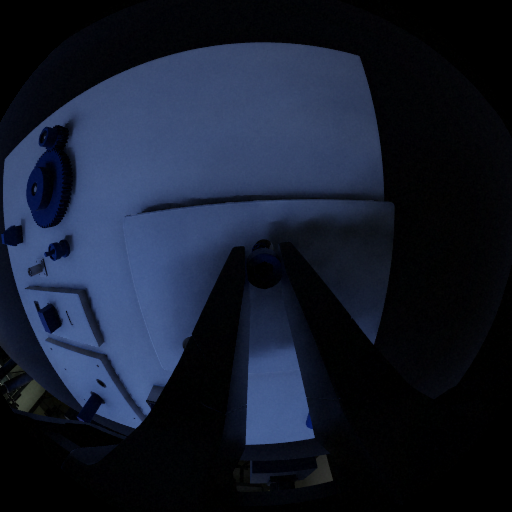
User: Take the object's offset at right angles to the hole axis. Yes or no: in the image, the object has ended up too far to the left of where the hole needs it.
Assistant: Yes

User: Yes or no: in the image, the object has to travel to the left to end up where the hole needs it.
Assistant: No

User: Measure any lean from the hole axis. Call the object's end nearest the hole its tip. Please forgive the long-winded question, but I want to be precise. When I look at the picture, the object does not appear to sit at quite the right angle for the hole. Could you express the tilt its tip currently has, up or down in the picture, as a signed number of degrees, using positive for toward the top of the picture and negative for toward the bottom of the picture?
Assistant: +2°
